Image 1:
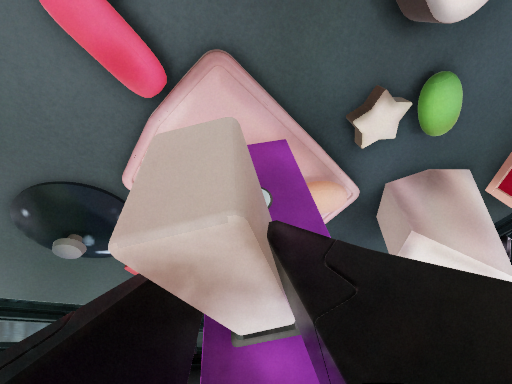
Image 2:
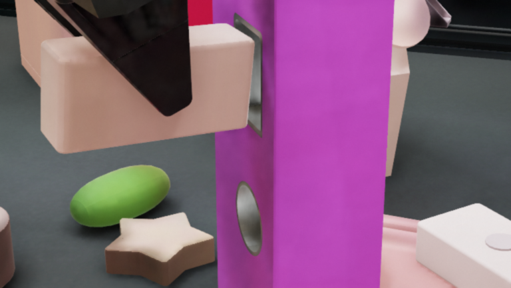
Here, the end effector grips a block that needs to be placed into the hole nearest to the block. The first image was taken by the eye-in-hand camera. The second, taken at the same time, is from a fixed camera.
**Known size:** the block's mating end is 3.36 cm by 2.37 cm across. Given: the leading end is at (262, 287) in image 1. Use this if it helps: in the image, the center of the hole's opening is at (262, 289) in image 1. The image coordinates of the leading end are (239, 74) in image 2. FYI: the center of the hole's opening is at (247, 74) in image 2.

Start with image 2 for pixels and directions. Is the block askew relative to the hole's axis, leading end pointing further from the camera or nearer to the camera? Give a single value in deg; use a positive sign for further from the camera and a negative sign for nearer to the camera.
10

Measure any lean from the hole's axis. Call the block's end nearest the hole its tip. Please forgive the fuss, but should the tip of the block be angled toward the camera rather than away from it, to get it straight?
Yes

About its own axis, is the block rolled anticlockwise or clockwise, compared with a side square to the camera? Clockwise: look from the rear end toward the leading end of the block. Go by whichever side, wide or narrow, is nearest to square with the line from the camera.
Clockwise

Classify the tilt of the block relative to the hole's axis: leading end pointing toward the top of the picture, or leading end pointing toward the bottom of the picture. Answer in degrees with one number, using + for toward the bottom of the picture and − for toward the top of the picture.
1

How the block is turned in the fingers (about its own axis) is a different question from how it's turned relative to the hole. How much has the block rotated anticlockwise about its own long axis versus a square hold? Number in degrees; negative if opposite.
-3
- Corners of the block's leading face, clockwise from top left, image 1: (235, 257), (280, 247), (297, 325), (240, 336)
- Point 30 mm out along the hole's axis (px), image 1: (255, 251)
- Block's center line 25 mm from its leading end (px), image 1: (246, 262)
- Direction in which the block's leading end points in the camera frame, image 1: [0.24, 0.66, 0.71]
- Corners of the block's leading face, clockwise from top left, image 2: (227, 20), (258, 39), (250, 128), (221, 106)
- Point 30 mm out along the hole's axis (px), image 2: (167, 85)
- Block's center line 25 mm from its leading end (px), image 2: (176, 81)
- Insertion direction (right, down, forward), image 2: [0.93, -0.15, 0.32]
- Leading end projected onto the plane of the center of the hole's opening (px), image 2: (247, 73)
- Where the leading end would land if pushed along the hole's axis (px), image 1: (262, 290)
